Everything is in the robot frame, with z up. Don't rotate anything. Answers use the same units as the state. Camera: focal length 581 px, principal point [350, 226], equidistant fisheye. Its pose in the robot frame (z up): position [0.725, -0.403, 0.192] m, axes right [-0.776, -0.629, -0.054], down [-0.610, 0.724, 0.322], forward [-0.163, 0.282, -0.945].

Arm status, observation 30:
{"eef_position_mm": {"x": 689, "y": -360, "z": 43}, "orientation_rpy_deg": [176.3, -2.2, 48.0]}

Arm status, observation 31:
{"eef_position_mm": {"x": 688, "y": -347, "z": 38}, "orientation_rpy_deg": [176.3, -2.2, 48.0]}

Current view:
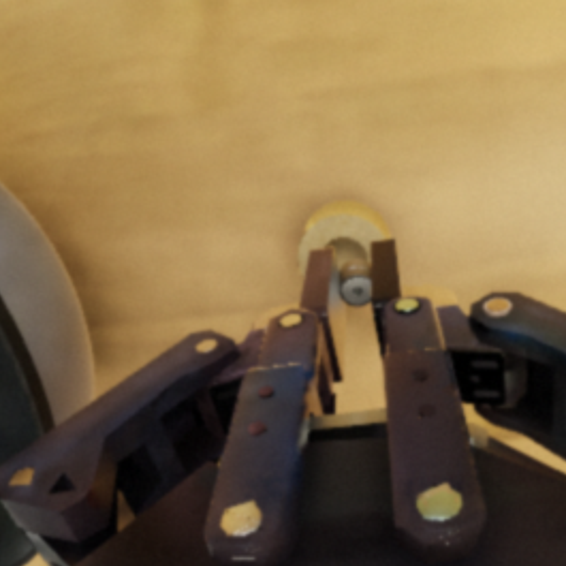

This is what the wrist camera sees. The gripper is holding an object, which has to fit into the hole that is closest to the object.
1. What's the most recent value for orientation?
[176.3, -2.2, 48.0]
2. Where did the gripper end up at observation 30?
{"x": 689, "y": -360, "z": 43}
